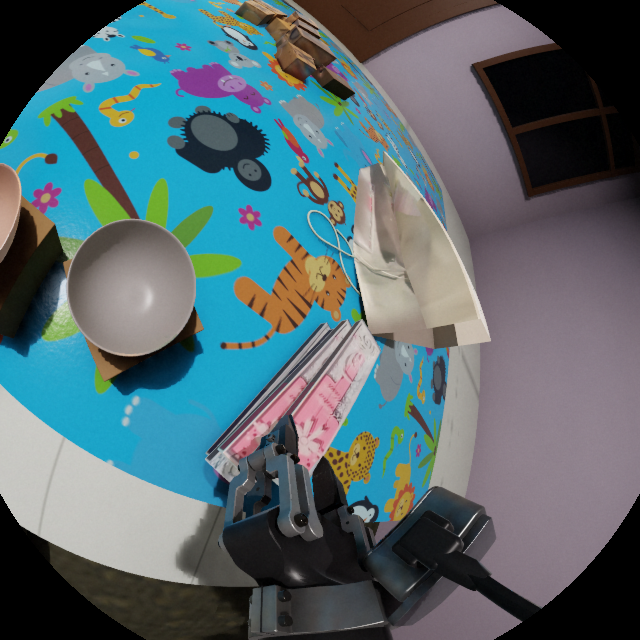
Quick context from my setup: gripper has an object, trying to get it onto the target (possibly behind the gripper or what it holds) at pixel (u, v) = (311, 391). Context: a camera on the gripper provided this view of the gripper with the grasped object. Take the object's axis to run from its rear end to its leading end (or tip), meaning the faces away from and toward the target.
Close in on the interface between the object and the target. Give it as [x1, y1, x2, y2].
[110, 210, 420, 520]
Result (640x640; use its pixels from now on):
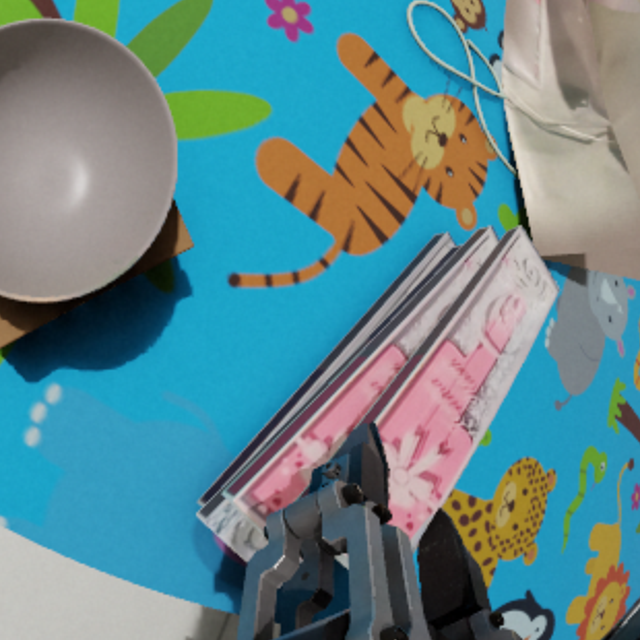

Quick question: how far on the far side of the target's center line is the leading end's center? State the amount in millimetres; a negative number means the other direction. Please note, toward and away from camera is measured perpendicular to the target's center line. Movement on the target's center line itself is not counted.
10

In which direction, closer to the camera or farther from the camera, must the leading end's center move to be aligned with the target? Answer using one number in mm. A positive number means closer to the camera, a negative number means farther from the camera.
10

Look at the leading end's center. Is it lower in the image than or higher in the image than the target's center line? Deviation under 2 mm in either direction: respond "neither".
neither

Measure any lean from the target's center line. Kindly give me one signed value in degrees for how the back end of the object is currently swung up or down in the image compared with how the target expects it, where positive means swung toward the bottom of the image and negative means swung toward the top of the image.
-10°

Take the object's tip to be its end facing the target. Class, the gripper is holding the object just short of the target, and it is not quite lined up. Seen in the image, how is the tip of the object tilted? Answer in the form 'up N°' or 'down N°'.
down 10°

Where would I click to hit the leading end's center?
(453, 375)

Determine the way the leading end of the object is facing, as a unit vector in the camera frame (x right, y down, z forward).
[-0.70, 0.33, 0.63]

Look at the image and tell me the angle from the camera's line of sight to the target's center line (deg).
44°

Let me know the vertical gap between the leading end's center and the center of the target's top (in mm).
15 mm

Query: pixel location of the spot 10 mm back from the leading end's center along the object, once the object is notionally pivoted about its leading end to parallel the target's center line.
(469, 376)

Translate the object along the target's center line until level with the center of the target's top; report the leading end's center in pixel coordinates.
(430, 374)
